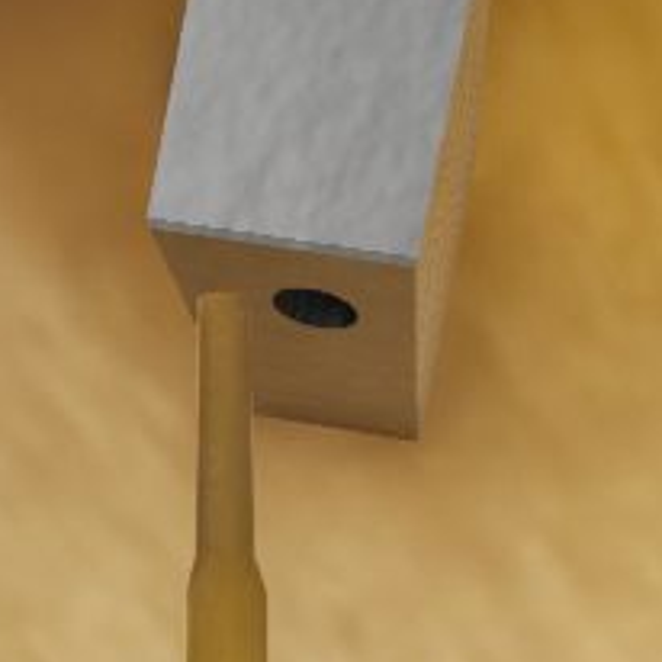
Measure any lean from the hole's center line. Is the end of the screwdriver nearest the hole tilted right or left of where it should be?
left

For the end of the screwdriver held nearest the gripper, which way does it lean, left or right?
right

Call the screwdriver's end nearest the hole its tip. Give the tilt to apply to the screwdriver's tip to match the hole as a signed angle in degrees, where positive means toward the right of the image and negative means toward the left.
+12°

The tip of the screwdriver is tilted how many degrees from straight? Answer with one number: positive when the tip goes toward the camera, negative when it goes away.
+5°

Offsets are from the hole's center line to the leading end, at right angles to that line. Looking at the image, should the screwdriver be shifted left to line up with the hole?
No

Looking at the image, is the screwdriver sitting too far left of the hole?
Yes

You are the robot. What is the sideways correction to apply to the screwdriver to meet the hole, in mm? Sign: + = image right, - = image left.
+6.7 mm

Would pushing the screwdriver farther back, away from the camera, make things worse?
No

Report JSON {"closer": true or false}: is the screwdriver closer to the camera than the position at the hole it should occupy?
{"closer": true}
